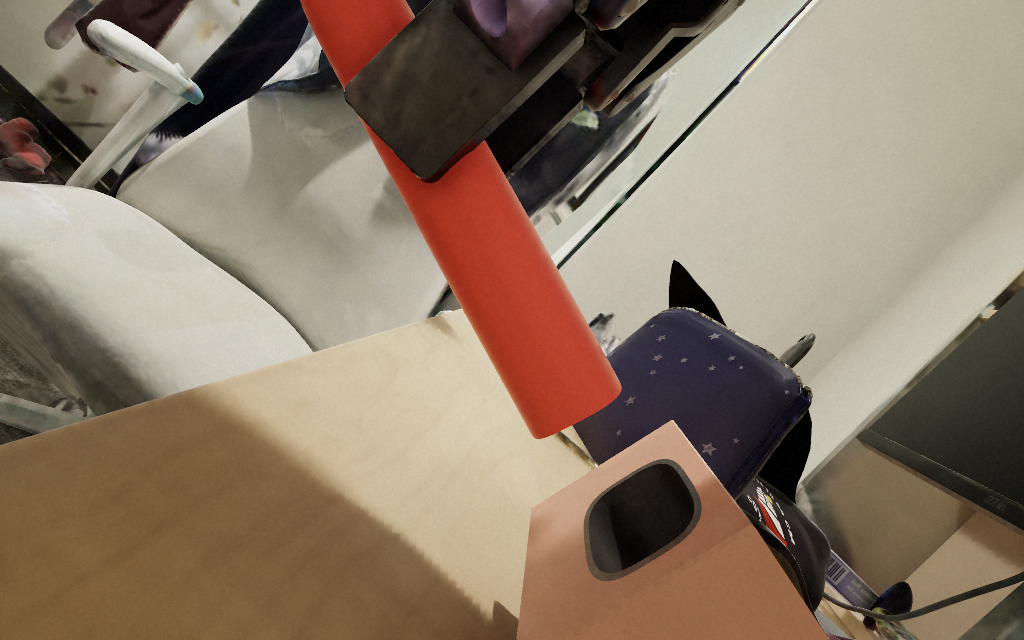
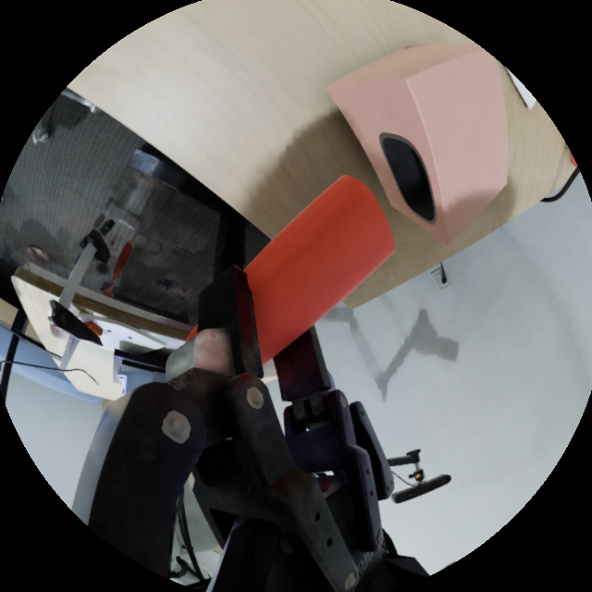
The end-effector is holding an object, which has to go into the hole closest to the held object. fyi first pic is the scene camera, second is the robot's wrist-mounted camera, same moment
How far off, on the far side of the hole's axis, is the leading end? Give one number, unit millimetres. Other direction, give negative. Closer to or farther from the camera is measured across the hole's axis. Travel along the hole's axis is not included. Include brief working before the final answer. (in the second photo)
The second photo: leading end at [372, 216], hole at [411, 182]
The first photo: leading end at [576, 404], hole at [636, 511]
Let g be the gap along the axis, d the offset away from the second photo's camera, and s the offset downward in the second photo
s ≈ 0.4 mm
In the second photo it looks 20.8 mm out along the axis: 0.89 g + 0.46 d = 20.8
In the first photo it looks 1.9 mm across the axis (right is positive): -0.77 d + 0.63 s = 1.9
Solving: g = 24.5 mm, d = -2.1 mm
Answer: -2.1
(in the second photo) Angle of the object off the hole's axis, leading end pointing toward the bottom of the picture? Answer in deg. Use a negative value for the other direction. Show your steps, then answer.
Leading end at [372, 216]
50 mm back along its center line: [279, 301]
If it were straight, that would be at [279, 296]
The difference has a component of 4.0 px toward the bottom of the picture
At about 2.45 px/mm, that's 4.0 / 2.45 = 1.6 mm
Its rear end leans asin(1.6 / 50) = 2° that way, so its leading end points toward the top of the picture
Answer: -2
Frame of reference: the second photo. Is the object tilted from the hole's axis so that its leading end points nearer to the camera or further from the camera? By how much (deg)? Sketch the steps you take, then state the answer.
Leading end at [372, 216]
50 mm back along its center line: [279, 301]
If it were straight, that would be at [279, 296]
The difference has a component of 3.3 px nearer to the camera
At about 0.81 px/mm, that's 3.3 / 0.81 = 4.1 mm
Its rear end leans asin(4.1 / 50) = 5° that way, so its leading end points further from the camera
Answer: Further, 5°
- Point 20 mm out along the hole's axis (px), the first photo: [581, 429]
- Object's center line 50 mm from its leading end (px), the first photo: [457, 187]
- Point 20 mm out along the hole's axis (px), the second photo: [378, 209]
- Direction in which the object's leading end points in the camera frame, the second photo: [0.72, -0.67, -0.19]
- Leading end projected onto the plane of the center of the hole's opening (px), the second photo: [413, 181]
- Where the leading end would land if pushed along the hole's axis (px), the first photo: [643, 504]
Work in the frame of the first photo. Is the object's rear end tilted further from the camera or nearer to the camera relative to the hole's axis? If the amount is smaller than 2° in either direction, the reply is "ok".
ok
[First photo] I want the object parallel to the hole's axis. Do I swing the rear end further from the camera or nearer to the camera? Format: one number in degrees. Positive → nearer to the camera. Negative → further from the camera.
1
